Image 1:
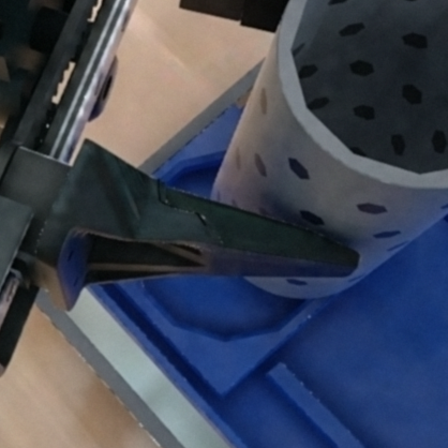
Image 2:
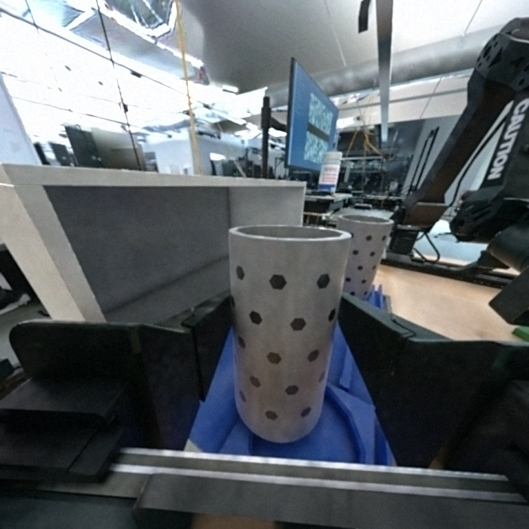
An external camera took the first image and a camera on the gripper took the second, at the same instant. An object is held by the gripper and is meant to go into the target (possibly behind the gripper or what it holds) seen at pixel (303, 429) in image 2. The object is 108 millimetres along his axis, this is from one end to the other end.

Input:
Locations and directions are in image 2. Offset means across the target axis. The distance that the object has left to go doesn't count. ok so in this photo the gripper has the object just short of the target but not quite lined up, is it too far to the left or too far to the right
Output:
too far to the left
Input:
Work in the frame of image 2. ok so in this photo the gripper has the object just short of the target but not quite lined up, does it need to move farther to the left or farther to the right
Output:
farther to the right
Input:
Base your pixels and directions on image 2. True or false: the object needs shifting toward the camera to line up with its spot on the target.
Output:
True
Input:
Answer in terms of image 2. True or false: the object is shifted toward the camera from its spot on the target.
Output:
False
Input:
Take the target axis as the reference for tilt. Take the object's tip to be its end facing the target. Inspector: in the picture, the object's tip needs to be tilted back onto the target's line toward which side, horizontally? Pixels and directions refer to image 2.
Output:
Left
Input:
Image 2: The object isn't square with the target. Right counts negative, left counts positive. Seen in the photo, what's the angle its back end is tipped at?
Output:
3°
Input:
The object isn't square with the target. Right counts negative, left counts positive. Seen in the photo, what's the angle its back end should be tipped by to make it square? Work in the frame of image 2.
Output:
-3°
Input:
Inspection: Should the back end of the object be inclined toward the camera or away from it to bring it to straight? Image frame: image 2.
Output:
The back end should be inclined 7° toward the camera.
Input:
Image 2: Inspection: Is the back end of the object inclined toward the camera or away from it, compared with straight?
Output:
The back end is inclined 7° away from the camera.
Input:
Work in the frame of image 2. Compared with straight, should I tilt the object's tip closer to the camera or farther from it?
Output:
Farther from the camera.
